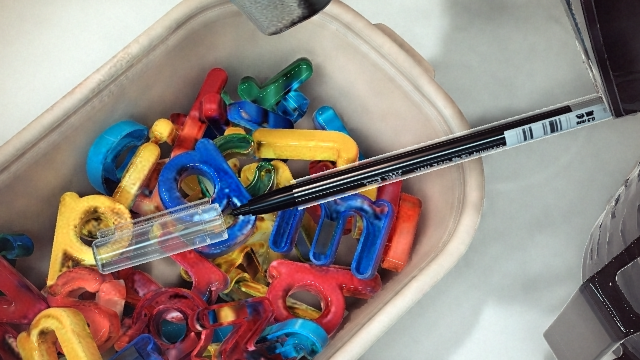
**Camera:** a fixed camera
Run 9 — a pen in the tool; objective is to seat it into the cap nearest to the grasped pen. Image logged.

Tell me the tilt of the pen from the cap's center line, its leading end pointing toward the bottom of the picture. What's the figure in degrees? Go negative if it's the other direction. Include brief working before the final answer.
Leading end at (225, 215)
50 mm back along its center line: (399, 165)
If it were straight, that would be at (398, 163)
The difference has a component of 1.5 px toward the bottom of the picture
At about 3.6 px/mm, that's 1.5 / 3.6 = 0.4 mm
Its rear end leans asin(0.4 / 50) = 0° that way
Answer: 0
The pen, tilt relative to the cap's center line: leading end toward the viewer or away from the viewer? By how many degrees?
0 degrees
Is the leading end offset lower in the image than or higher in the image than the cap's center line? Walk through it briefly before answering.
Leading end at (225, 215), cap at (222, 220)
Gap along the axis ≈ 1.6 mm
Pushed straight in, it lands at (220, 216)
Its miss has a component of 4.2 px toward the top of the picture
Scale that way ≈ 3.59 px/mm
Offset = 4.2 / 3.59 = 1.2 mm
Answer: higher
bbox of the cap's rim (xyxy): [218, 206, 226, 234]
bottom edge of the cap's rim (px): (226, 234)
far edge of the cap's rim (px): (223, 220)
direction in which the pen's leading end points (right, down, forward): [-0.96, 0.28, -0.03]
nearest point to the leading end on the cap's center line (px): (228, 218)
